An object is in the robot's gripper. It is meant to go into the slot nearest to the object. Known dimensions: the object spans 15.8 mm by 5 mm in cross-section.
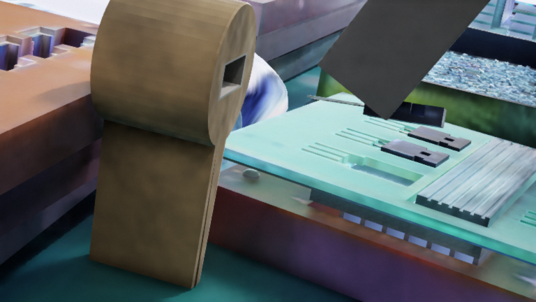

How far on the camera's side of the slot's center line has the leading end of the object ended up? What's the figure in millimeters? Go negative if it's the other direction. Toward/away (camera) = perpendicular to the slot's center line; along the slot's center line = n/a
0
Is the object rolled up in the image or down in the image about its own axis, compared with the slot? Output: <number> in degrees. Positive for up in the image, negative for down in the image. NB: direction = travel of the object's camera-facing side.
14
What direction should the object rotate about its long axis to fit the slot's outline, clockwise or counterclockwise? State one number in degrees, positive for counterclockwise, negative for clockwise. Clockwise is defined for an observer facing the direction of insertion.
14
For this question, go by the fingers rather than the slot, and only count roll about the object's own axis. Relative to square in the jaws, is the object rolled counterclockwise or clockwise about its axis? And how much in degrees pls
16° clockwise
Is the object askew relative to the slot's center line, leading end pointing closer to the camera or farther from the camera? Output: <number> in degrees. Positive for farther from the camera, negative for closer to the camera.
1
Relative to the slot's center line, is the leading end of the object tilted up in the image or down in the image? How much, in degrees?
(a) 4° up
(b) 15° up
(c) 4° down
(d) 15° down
c
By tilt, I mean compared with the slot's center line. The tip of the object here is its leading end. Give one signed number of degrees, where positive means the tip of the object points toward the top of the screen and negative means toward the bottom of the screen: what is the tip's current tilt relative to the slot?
-4
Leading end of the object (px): (310, 97)
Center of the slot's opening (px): (233, 75)
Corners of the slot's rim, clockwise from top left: (225, 65), (245, 54), (240, 85), (220, 97)
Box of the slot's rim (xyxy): [220, 54, 245, 97]
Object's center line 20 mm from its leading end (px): (382, 108)
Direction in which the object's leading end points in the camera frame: [-0.96, -0.16, 0.22]
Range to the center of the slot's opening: 26.7 cm
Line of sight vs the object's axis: 80°
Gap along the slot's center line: 23 mm
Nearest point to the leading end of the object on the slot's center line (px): (311, 94)
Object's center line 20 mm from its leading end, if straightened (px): (381, 113)
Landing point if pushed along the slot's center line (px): (232, 78)
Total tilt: 4°
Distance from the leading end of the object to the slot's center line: 1 mm
